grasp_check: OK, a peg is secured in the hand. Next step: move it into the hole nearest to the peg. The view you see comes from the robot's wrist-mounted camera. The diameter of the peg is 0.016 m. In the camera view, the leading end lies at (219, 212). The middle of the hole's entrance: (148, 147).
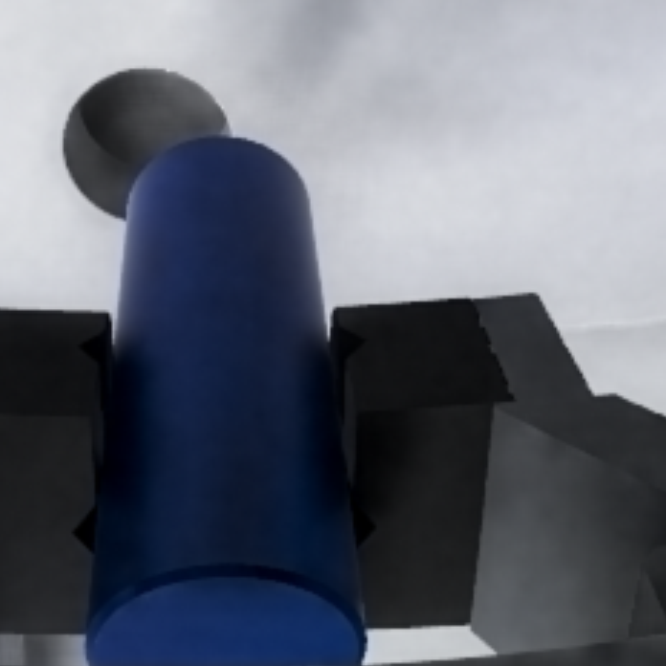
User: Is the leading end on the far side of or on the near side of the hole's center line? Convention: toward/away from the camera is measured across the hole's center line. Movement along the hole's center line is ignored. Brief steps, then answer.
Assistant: Leading end at (219, 212), hole at (148, 147)
Gap along the axis ≈ 16.1 mm
Pushed straight in, it lands at (218, 141)
Its miss has a component of 10.7 px to the near side
Scale that way ≈ 9.18 px/mm
Offset = 10.7 / 9.18 = 1.2 mm
Answer: near side
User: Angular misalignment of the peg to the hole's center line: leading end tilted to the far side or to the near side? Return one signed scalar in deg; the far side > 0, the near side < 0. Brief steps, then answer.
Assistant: Leading end at (219, 212)
30 mm back along its center line: (223, 443)
If it were straight, that would be at (219, 406)
The difference has a component of 37.8 px to the far side
At about 11.73 px/mm, that's 37.8 / 11.73 = 3.2 mm
Its back end leans asin(3.2 / 30) = 6° that way, so its leading end points to the near side
Answer: -6
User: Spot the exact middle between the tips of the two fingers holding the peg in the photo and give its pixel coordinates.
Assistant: (221, 383)
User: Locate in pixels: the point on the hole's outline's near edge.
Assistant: (151, 68)
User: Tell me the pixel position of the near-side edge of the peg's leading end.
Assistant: (225, 133)
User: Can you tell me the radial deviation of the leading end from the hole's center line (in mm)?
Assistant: 7.0 mm
